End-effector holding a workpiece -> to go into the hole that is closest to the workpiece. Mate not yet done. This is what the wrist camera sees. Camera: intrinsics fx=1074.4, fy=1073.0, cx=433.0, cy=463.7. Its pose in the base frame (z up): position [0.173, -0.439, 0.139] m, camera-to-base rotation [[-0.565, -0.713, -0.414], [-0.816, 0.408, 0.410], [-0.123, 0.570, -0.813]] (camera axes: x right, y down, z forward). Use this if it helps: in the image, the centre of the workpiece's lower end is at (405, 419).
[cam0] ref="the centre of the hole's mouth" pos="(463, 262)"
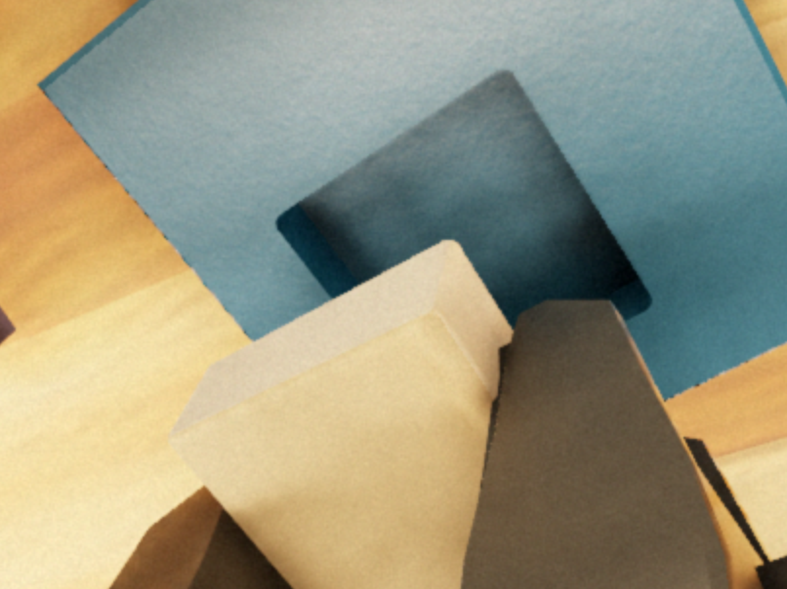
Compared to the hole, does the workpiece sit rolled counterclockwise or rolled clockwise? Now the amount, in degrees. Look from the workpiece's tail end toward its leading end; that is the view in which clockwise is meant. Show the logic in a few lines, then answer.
Across its leading end, its midline runs from (322, 302) to (479, 522)
Matched to the hole, that would run from (316, 306) to (485, 519)
So it's rolled about 3° clockwise
=> Clockwise, 3 degrees
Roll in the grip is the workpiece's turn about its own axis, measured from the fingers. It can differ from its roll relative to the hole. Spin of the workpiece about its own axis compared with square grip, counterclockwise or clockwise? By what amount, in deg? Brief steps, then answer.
Across its leading end, its midline runs from (322, 302) to (479, 522)
Square in the fingers, that would run from (319, 304) to (482, 521)
So it's rolled about 1° clockwise
=> Clockwise, 1 degree
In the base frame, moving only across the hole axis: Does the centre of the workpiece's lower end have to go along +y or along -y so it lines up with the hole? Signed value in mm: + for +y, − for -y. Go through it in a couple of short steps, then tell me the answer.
Move right ≈ 1.9 mm, along [-0.74, -0.68, 0.00]
Move farther from the camera ≈ -8.1 mm, along [-0.68, 0.74, 0.00]
y: 1.9 × -0.68 + -8.1 × 0.74 = -7.3 mm
=> -7.3
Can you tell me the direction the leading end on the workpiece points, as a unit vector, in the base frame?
[0.00, 0.00, -1.00]
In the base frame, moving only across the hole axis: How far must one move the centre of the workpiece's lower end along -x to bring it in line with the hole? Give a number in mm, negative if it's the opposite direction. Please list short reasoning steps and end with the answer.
Move right ≈ 1.9 mm, along [-0.74, -0.68, 0.00]
Move farther from the camera ≈ -8.1 mm, along [-0.68, 0.74, 0.00]
x: 1.9 × -0.74 + -8.1 × -0.68 = 4.1 mm
=> -4.1
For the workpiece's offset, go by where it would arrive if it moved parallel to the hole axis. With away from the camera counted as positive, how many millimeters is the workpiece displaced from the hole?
8.1 mm
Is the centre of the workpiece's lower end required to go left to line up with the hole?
No
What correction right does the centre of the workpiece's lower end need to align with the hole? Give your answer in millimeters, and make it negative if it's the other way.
1.9
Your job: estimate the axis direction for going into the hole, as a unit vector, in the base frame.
[0.00, 0.00, -1.00]
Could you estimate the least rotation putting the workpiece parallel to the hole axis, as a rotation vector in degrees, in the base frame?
[0, 0, 0]
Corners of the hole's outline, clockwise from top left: (270, 220), (507, 63), (656, 305), (428, 423)
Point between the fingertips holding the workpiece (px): (419, 457)
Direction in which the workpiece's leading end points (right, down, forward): [0.12, -0.57, 0.81]
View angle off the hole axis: 25 degrees
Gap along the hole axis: 21.4 mm
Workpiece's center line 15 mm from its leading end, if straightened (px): (381, 508)
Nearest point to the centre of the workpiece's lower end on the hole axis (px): (441, 355)
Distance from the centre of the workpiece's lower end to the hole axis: 8.4 mm
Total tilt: 0 degrees
